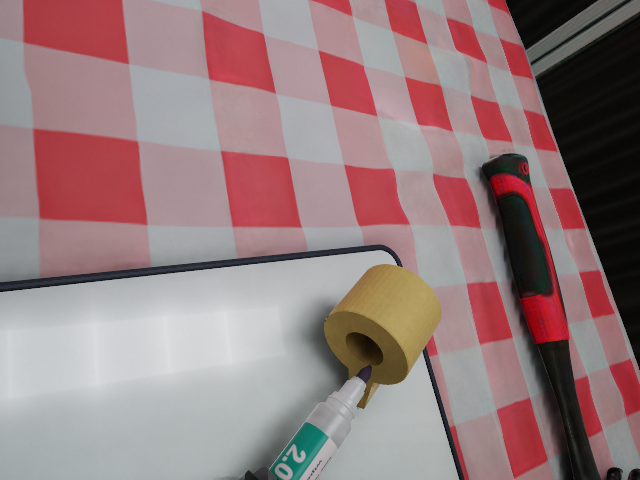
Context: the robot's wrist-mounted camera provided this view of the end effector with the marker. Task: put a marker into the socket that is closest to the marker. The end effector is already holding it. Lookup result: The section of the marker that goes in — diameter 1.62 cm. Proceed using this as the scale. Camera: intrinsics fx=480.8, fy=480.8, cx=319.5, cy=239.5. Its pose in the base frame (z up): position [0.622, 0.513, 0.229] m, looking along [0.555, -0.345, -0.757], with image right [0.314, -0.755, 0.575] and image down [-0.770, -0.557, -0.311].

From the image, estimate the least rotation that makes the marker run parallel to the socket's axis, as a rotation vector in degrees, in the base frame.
[3, 8, -4]
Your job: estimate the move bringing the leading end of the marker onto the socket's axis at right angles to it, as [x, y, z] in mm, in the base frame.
[2.5, 6.8, 0.3]
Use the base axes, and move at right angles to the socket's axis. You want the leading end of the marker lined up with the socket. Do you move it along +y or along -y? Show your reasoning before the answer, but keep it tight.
Move right ≈ -6.4 mm, along [-0.31, -0.84, 0.45]
Move to the far side ≈ -3.5 mm, along [-0.15, -0.42, -0.90]
y: -6.4 × -0.84 + -3.5 × -0.42 = 6.8 mm
Answer: +y
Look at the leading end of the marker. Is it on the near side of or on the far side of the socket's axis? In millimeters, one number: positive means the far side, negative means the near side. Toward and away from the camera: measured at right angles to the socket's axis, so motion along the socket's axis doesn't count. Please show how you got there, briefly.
Leading end at (370, 365), socket at (364, 349)
Gap along the axis ≈ 2.4 mm
Pushed straight in, it lands at (373, 362)
Its miss has a component of 4.5 px to the far side
Scale that way ≈ 1.3 px/mm
Offset = 4.5 / 1.3 = 3.5 mm
Answer: 3.5
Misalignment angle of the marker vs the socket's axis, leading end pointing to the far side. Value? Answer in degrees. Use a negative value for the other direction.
-9
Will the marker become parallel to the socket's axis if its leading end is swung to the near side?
No
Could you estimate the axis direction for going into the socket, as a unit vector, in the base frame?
[0.94, -0.34, 0.00]
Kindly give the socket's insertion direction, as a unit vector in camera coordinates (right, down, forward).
[0.55, -0.53, 0.64]
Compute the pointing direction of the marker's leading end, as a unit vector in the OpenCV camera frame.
[0.59, -0.62, 0.51]
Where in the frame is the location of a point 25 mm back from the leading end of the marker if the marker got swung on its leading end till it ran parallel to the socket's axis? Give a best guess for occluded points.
(339, 410)
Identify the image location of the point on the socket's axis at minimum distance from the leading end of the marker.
(361, 352)
